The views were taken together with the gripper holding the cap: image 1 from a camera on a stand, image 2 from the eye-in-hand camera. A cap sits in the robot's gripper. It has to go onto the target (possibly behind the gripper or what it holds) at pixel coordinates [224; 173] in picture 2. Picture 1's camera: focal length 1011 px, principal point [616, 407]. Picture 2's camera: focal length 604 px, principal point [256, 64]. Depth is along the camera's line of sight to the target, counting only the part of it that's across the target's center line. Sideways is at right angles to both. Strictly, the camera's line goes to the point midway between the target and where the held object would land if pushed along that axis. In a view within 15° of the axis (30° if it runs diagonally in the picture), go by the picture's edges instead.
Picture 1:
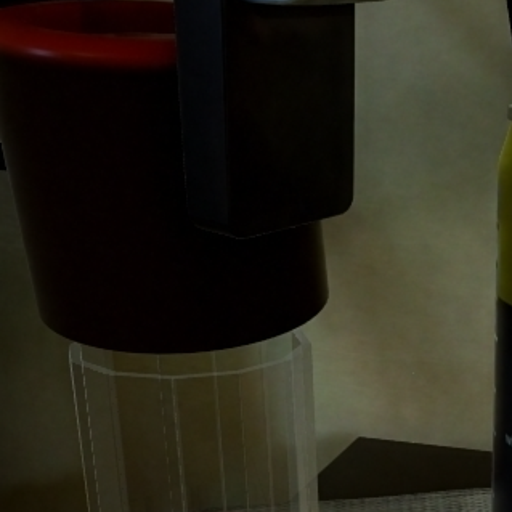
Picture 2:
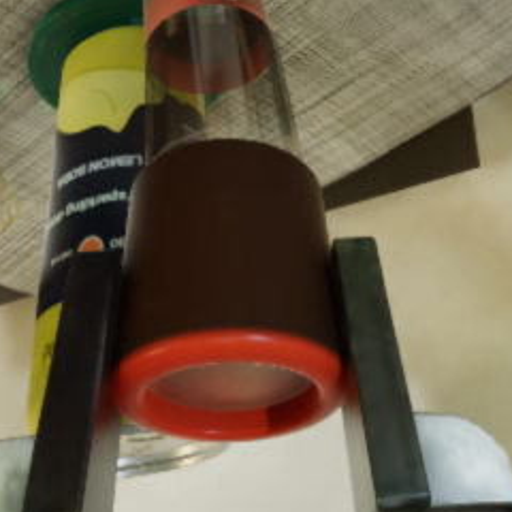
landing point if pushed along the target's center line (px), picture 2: [223, 172]
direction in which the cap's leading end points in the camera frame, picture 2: [-0.03, -0.65, 0.76]
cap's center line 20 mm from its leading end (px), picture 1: [174, 160]
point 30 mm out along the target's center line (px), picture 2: [241, 318]
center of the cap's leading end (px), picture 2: [227, 202]
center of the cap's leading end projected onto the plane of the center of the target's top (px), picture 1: [194, 344]
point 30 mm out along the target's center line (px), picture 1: [176, 133]
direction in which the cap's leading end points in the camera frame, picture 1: [-0.09, 0.88, 0.47]

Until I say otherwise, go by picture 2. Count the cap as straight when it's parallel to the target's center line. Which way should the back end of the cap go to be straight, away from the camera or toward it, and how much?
Away from the camera, 7 degrees.

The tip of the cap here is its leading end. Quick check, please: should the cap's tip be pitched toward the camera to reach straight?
Yes
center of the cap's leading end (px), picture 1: [190, 297]
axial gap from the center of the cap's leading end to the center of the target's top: 7.1 mm
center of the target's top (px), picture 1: [194, 344]

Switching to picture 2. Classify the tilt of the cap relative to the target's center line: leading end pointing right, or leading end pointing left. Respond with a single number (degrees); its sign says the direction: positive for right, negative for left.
6
